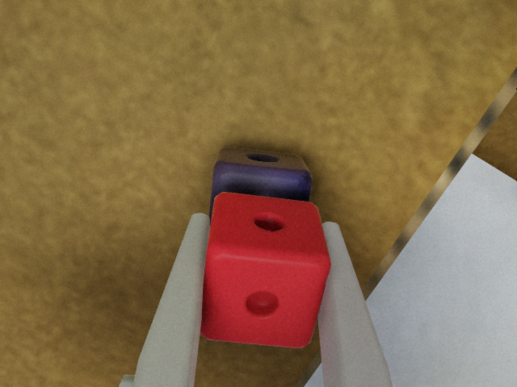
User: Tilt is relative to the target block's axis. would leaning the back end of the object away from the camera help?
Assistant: no

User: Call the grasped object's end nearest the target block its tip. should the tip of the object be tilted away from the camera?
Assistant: yes

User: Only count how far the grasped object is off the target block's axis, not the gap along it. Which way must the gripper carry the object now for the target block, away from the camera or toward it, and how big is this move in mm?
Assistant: Toward the camera, 5.0 mm.
